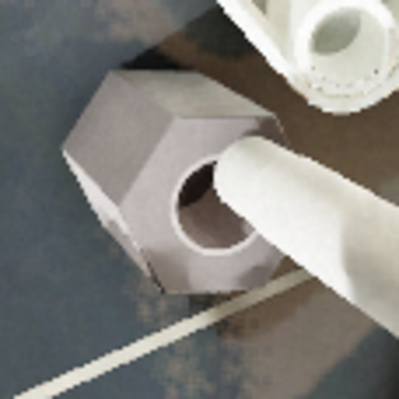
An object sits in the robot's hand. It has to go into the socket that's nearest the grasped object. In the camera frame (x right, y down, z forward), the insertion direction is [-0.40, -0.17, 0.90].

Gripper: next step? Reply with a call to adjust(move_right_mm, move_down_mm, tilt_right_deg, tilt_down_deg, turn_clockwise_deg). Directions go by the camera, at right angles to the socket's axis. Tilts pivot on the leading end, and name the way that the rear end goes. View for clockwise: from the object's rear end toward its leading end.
adjust(-4.6, 5.4, -4, -2, 0)
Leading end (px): [248, 172]
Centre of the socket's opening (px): [221, 205]
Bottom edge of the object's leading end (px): [248, 208]
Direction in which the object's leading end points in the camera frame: [-0.45, -0.19, 0.87]
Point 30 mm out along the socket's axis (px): [281, 254]
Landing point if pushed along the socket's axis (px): [246, 171]
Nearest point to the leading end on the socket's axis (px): [222, 206]
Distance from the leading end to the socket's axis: 7.1 mm
